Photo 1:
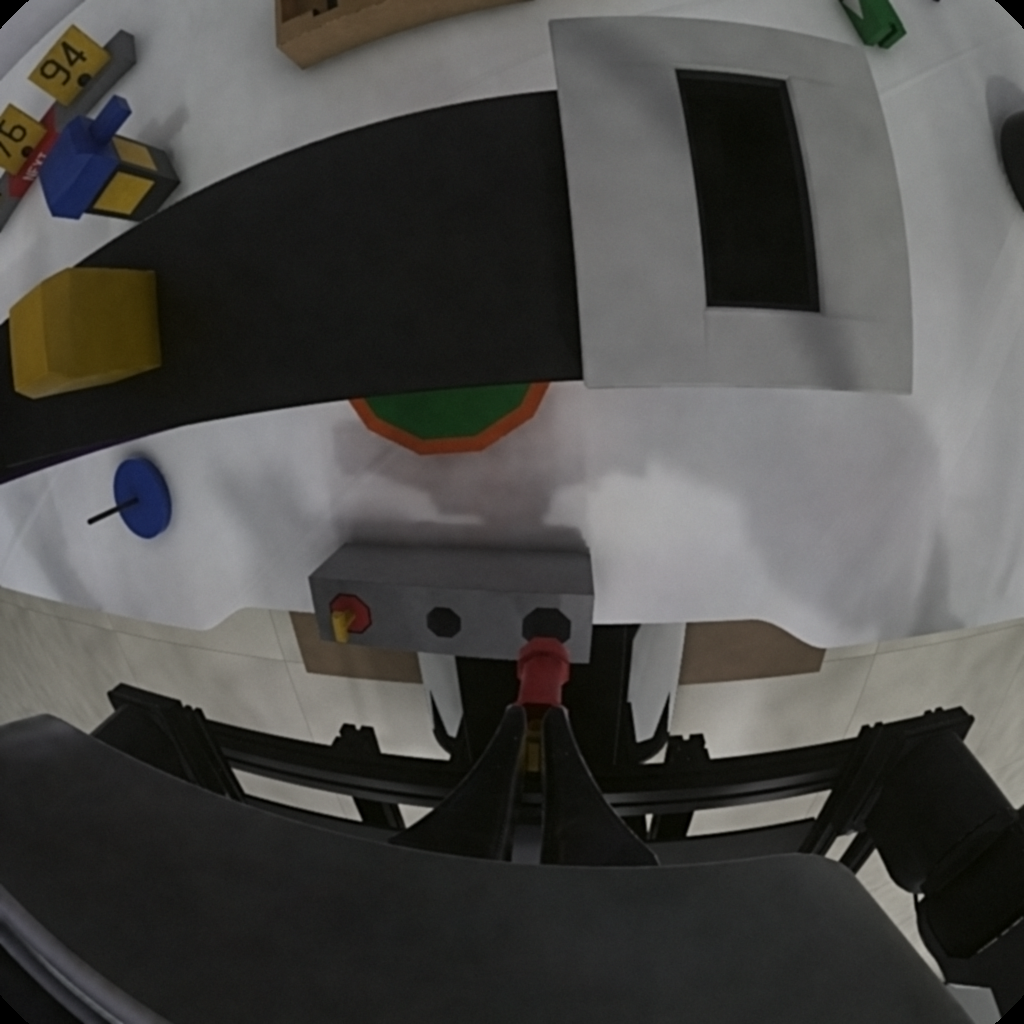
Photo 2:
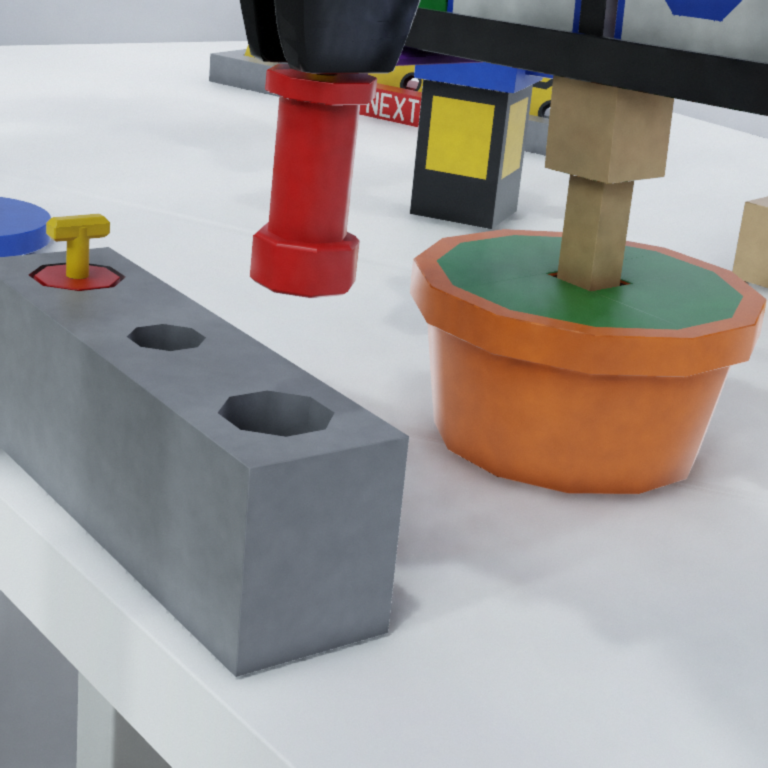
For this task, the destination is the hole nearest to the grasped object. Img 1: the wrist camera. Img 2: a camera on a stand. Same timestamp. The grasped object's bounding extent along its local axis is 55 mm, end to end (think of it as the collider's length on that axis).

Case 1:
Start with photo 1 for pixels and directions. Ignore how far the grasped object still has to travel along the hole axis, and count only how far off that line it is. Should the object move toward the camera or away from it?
away
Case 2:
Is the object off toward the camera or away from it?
toward
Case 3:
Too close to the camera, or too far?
Too close.
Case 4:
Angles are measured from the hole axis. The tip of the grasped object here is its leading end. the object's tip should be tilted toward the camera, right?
yes
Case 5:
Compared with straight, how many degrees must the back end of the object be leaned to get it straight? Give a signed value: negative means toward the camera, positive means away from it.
+2°
